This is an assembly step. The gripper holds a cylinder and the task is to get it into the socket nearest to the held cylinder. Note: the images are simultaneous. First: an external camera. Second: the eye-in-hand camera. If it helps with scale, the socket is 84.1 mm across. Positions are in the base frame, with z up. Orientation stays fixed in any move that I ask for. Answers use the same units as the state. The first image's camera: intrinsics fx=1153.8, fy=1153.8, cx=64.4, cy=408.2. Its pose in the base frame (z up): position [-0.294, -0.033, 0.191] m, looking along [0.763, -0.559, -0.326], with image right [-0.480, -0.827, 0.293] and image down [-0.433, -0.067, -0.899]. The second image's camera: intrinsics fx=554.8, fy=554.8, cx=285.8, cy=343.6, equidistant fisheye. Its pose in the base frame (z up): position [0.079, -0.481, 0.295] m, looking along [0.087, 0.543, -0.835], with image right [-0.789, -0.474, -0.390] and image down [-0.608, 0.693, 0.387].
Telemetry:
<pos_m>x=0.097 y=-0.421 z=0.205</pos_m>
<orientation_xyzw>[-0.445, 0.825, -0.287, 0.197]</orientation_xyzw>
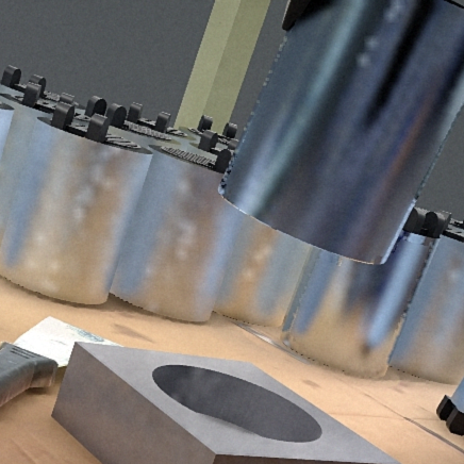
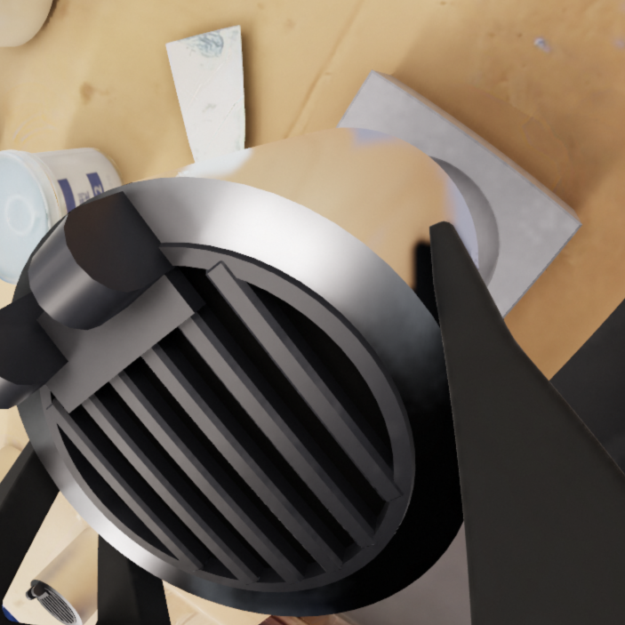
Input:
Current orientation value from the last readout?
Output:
[-0.445, 0.825, -0.287, 0.197]

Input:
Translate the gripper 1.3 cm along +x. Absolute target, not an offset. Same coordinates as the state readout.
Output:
x=0.110 y=-0.421 z=0.205
